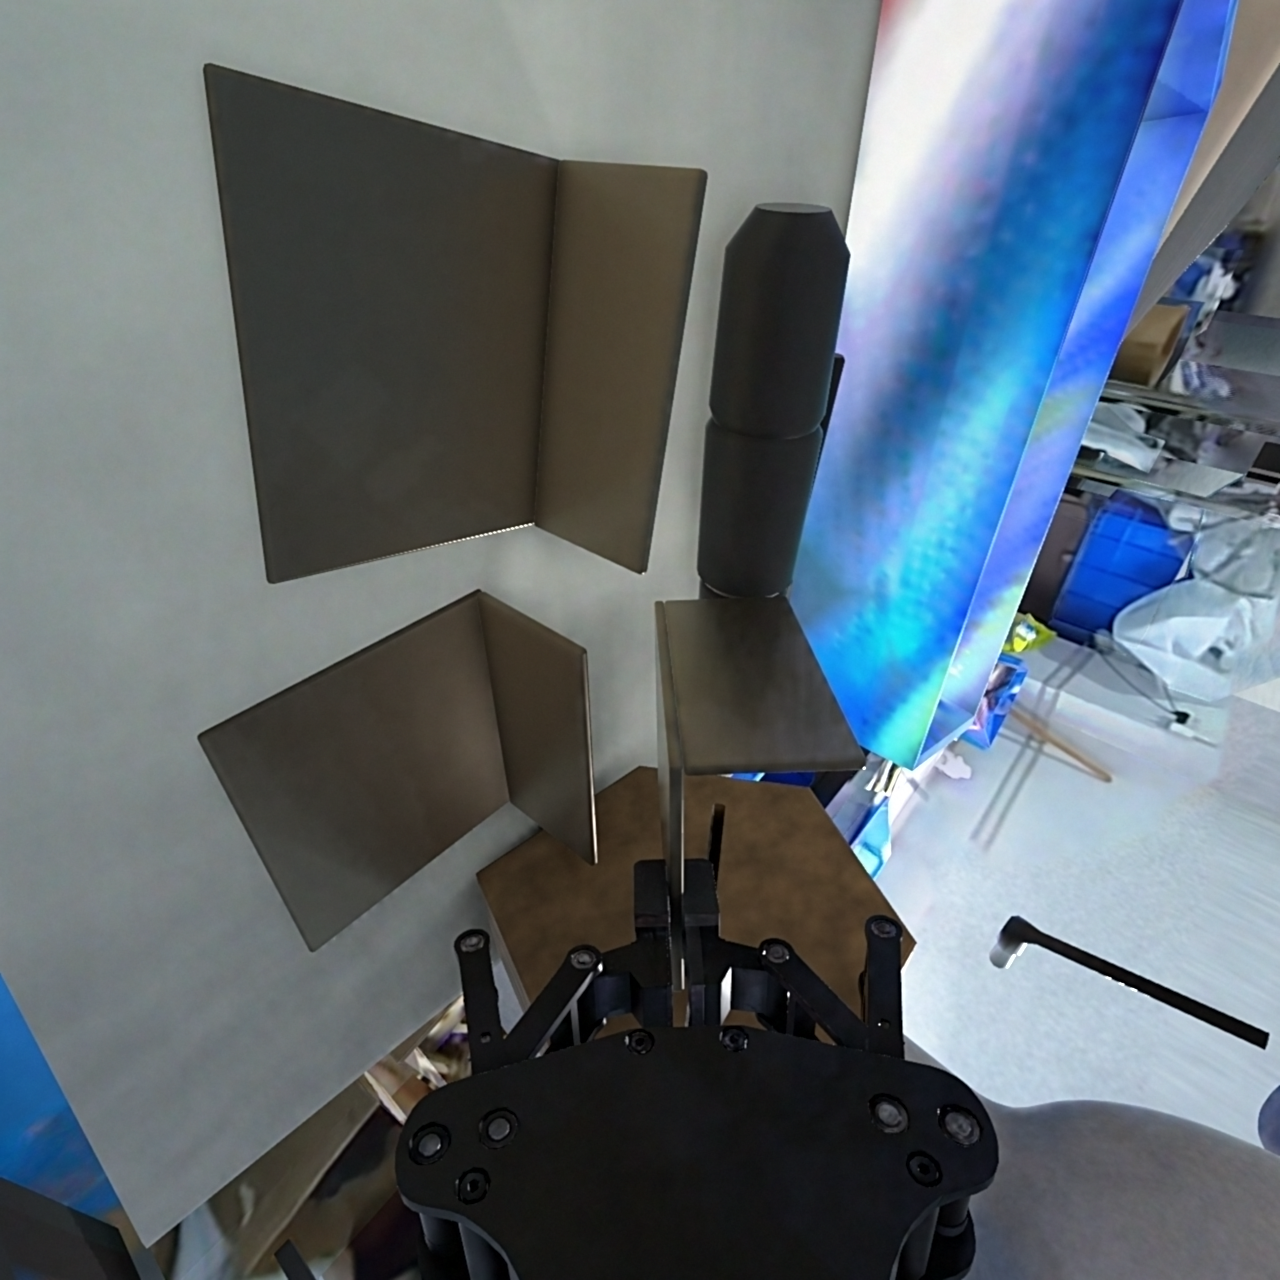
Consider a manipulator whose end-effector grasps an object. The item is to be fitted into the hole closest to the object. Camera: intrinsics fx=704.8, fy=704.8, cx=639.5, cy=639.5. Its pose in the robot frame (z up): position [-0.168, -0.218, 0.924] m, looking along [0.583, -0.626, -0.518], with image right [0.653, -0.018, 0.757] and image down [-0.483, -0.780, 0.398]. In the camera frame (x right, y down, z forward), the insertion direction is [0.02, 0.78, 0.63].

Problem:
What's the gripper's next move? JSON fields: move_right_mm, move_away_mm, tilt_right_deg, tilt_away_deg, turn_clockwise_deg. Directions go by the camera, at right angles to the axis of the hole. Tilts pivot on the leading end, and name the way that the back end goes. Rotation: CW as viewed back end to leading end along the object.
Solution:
{"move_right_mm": 12.0, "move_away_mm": -1.5, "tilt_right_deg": 2, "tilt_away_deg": -11, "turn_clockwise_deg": 12}

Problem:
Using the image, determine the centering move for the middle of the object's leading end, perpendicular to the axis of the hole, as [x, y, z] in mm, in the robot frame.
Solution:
[5.8, 0.0, 10.7]

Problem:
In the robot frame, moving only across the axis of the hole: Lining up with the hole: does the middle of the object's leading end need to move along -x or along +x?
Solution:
+x

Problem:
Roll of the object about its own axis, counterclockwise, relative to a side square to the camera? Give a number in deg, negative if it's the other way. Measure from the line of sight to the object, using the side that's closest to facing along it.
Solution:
3

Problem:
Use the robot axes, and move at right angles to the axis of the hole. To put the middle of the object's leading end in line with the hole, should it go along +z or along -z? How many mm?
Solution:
10.7 mm +z

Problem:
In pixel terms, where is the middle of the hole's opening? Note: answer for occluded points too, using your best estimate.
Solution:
(707, 908)

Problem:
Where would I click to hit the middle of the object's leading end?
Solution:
(668, 870)

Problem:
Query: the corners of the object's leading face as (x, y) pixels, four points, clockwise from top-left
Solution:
(658, 785), (666, 785), (683, 989), (671, 990)

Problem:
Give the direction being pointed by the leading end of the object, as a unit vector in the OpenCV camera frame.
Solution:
[0.03, 0.88, 0.47]

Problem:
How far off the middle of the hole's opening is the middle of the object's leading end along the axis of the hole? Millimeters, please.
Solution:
16.6 mm

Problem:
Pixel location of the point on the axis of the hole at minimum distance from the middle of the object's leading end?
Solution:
(709, 878)

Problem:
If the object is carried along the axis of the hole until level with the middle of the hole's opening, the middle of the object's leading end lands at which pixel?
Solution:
(668, 901)

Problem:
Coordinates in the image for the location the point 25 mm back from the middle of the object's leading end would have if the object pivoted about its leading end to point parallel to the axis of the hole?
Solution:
(669, 818)
